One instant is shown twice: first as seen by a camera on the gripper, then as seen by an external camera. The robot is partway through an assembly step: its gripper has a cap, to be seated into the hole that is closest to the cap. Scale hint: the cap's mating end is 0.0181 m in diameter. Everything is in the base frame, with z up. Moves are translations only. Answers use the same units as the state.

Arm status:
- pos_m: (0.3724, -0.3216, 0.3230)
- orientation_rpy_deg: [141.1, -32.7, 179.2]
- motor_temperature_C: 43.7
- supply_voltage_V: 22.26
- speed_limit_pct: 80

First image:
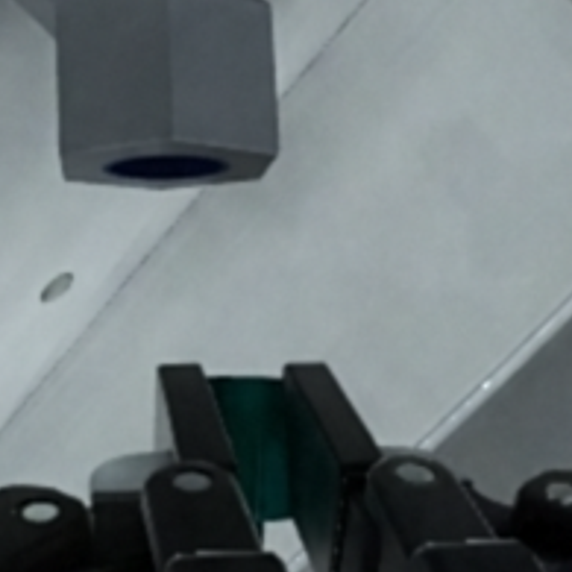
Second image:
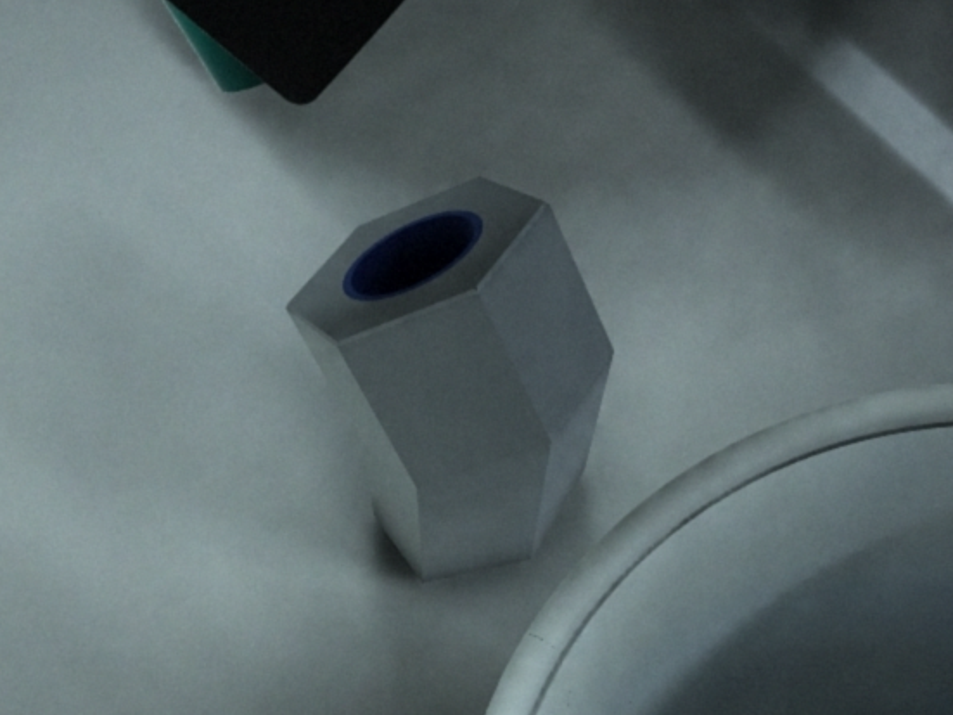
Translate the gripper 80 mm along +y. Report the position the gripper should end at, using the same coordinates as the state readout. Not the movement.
(0.3724, -0.2416, 0.3230)
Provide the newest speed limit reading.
80%
